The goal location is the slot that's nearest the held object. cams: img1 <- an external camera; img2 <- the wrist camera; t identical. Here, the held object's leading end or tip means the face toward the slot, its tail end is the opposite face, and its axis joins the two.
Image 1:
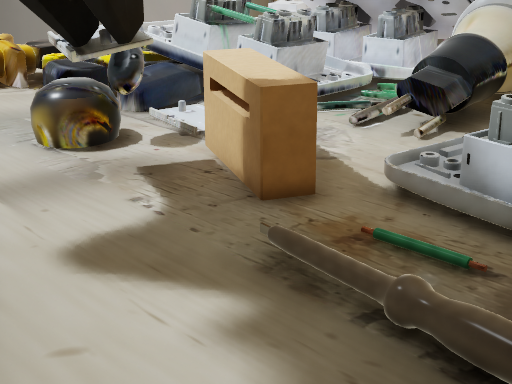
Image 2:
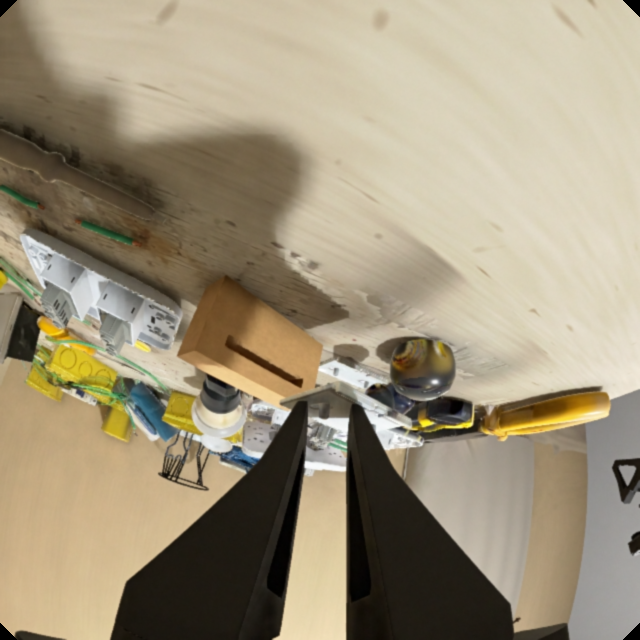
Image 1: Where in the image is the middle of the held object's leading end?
(136, 31)
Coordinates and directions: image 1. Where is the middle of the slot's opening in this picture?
(228, 97)
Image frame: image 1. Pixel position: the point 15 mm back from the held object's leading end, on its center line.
(93, 40)
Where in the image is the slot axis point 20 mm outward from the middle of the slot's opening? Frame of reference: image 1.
(172, 101)
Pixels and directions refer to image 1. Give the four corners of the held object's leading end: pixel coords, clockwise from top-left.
(120, 20), (153, 37), (154, 43), (121, 25)
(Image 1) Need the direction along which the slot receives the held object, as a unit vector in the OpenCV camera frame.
[0.95, -0.11, 0.30]
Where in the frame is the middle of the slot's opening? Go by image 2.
(267, 364)
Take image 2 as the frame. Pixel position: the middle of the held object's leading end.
(321, 420)
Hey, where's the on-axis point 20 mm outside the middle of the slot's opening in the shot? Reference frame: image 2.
(299, 358)
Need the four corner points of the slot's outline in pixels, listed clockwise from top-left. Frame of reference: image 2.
(228, 334), (303, 378), (301, 388), (224, 345)
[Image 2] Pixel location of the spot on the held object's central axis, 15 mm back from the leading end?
(353, 413)
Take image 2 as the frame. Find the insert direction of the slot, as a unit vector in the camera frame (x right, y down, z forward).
[-0.75, 0.22, 0.62]
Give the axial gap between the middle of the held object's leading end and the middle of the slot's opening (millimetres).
29.3
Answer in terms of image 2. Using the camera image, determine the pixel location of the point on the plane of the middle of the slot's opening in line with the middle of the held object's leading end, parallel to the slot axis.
(271, 419)
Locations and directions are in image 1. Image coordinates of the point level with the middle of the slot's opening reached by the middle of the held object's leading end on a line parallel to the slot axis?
(218, 26)
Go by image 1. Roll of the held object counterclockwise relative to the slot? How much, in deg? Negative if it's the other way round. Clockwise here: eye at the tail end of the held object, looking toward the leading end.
-0.4
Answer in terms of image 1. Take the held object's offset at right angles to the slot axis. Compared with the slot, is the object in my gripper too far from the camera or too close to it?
It's too far from the camera.
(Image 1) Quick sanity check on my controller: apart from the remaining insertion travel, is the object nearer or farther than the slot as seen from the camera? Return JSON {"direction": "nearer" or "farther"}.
{"direction": "farther"}
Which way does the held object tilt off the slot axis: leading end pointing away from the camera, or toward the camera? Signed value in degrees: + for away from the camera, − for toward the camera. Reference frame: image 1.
2.2
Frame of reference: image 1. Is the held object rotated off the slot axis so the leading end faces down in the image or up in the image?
up
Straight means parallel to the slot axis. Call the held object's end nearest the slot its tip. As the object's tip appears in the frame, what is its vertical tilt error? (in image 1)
Tip tilted up
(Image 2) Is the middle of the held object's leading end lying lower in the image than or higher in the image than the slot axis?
lower
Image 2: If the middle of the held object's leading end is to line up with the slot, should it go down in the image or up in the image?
up
